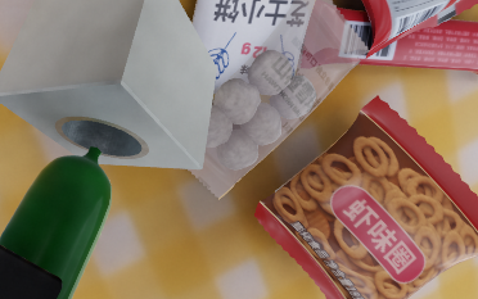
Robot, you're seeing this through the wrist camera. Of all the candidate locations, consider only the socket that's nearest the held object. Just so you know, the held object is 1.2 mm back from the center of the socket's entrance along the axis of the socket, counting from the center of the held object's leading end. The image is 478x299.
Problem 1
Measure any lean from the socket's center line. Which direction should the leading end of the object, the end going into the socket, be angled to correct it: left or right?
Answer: left

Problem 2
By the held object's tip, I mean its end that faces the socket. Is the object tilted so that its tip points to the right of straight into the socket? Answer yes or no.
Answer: yes

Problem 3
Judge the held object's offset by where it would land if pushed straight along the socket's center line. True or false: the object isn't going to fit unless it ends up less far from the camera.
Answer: True

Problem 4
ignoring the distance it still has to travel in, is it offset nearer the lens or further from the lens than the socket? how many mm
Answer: further from the lens, 3.8 mm

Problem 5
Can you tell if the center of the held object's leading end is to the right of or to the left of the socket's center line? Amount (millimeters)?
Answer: 0.5 mm left

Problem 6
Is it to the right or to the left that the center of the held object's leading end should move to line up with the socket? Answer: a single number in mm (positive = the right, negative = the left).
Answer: 0.5

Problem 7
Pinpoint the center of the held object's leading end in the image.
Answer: (97, 147)

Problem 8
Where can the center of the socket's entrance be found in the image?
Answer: (101, 139)

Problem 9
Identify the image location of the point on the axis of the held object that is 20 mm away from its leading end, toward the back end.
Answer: (62, 214)

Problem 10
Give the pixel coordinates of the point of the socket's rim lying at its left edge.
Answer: (61, 127)

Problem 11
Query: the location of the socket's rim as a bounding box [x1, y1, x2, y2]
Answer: [61, 120, 141, 156]

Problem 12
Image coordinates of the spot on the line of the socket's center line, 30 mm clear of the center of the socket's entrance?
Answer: (67, 257)

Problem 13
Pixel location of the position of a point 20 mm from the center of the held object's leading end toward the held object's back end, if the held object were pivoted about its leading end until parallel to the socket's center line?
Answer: (75, 220)

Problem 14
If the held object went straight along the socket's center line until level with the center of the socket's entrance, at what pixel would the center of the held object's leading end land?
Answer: (98, 143)

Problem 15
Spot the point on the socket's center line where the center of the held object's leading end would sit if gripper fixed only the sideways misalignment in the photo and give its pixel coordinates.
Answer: (100, 143)

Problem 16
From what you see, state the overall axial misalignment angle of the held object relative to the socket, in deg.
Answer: 10
